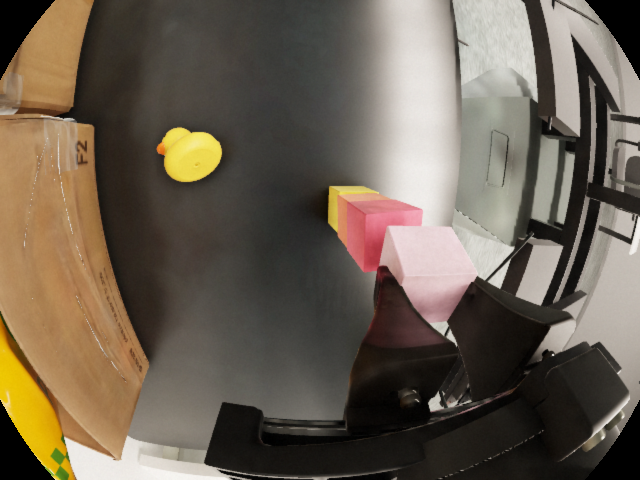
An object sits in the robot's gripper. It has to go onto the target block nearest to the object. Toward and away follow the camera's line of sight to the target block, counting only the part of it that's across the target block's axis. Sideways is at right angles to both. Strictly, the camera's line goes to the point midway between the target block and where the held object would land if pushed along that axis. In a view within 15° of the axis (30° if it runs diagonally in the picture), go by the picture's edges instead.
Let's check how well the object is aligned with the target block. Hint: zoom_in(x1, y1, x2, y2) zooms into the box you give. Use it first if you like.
zoom_in(310, 160, 490, 340)
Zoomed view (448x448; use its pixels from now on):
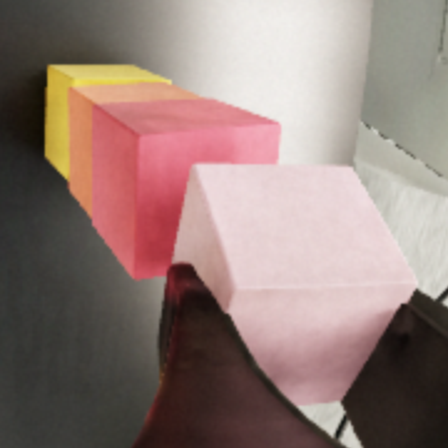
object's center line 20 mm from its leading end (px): (282, 299)
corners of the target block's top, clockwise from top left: (137, 130), (284, 122), (268, 262), (131, 283)
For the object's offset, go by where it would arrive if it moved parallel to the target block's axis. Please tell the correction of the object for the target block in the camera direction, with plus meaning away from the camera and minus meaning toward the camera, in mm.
-4 mm
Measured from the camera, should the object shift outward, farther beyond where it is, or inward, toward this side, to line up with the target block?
Inward
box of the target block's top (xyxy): [131, 122, 284, 283]
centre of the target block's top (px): (210, 202)
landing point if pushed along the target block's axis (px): (224, 206)
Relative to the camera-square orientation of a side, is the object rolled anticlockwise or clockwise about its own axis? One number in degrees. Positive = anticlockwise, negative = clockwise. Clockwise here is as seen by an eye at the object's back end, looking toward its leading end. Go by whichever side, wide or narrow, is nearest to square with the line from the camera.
-29.9
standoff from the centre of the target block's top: 14 mm
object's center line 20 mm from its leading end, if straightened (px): (309, 270)
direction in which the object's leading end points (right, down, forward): [0.02, -0.62, 0.79]
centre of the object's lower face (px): (256, 229)
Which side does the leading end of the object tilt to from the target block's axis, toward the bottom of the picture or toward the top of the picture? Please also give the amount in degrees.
up, 21.8°
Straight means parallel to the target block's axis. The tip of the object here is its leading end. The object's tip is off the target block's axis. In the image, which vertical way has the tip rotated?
Up
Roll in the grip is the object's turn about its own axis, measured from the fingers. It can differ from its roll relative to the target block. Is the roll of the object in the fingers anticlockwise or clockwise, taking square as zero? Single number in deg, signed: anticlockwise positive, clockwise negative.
-0.4
